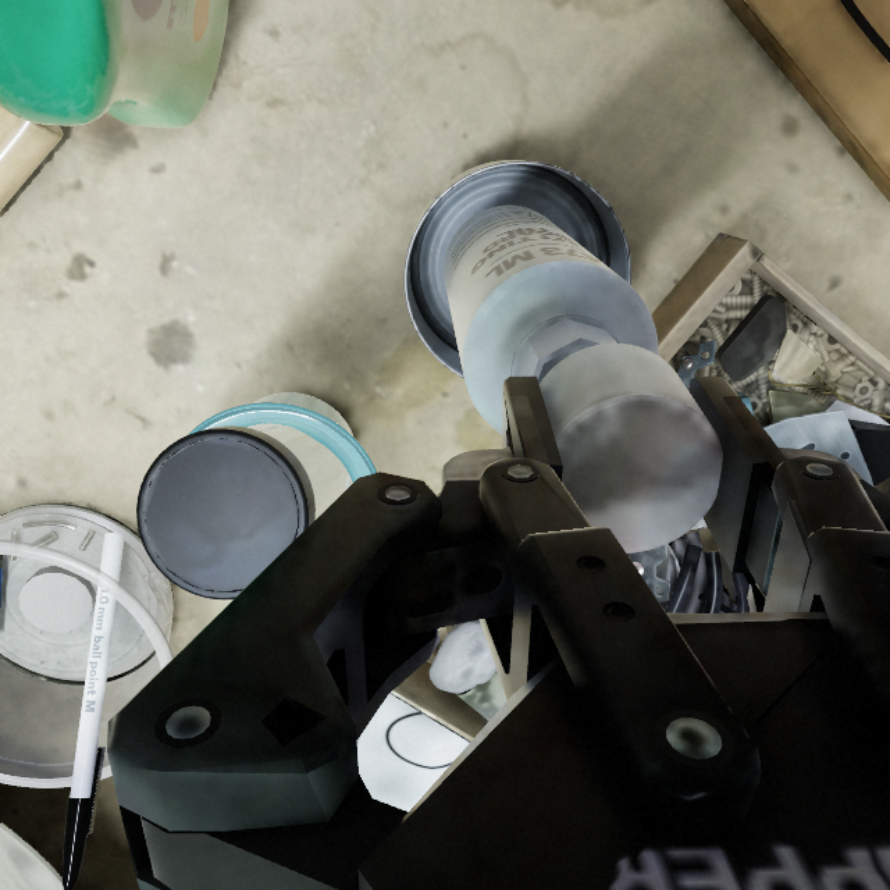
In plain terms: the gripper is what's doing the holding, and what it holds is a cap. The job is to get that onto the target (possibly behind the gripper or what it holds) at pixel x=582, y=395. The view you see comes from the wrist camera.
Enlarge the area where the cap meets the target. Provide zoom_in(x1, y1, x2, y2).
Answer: zoom_in(500, 210, 790, 500)
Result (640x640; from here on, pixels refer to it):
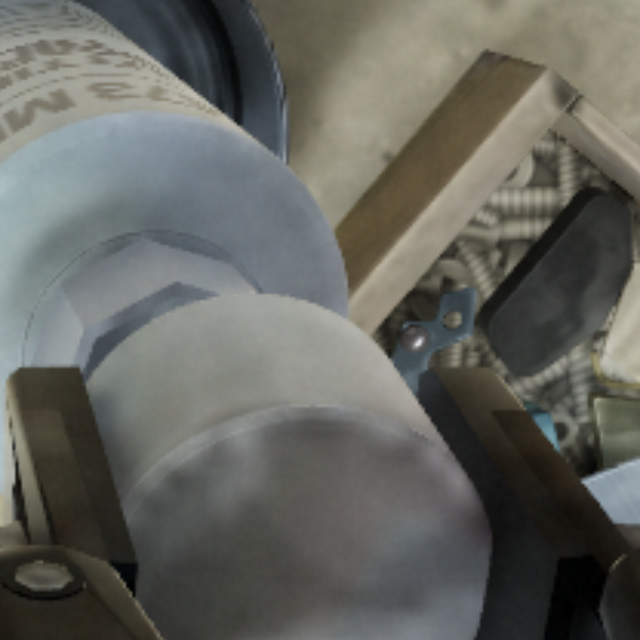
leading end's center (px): (235, 457)
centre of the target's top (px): (181, 408)
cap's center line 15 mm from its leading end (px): (268, 532)
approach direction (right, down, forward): [-0.04, -0.36, 0.93]
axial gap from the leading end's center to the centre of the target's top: 23.1 mm
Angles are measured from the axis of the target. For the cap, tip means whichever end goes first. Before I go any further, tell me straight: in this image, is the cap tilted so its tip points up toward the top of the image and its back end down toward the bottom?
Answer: Yes
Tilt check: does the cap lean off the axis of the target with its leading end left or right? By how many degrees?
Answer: 1 degree right
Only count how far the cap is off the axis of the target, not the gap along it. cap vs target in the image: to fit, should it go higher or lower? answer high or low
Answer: low
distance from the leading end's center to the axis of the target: 2.8 mm
